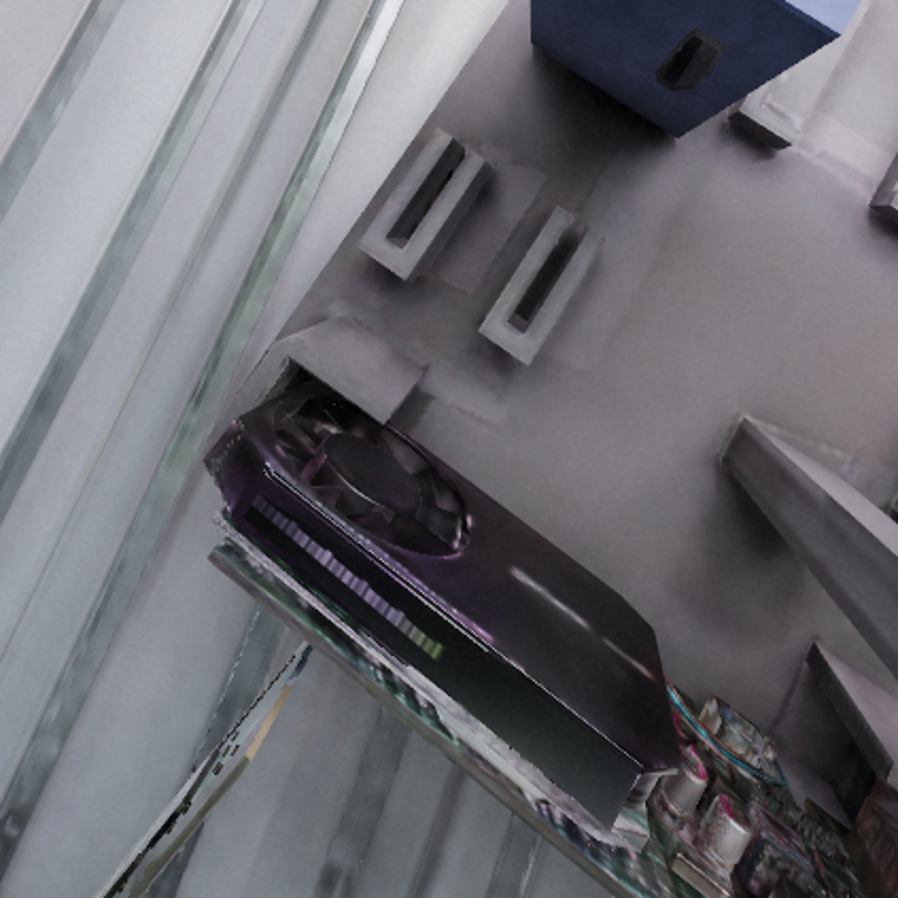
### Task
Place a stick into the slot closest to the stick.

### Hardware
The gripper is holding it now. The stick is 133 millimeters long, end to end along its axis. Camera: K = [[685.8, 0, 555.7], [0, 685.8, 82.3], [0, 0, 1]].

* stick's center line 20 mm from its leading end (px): (218, 770)
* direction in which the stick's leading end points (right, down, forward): [0.64, -0.77, 0.02]
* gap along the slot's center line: 130 mm
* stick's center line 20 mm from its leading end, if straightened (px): (219, 795)
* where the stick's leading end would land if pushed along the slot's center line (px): (681, 67)
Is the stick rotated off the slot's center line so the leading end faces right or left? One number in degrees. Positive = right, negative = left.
+7
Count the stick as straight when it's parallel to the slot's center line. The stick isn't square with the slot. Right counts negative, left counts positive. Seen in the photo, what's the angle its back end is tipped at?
7°
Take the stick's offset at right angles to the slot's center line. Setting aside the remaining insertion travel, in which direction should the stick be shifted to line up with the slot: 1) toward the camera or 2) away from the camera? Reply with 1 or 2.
1
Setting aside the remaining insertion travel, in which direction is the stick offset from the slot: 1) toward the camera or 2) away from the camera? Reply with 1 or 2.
2
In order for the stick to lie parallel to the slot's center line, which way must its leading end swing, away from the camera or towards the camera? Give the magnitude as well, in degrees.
9° away
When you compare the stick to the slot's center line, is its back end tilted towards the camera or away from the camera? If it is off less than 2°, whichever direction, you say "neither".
away
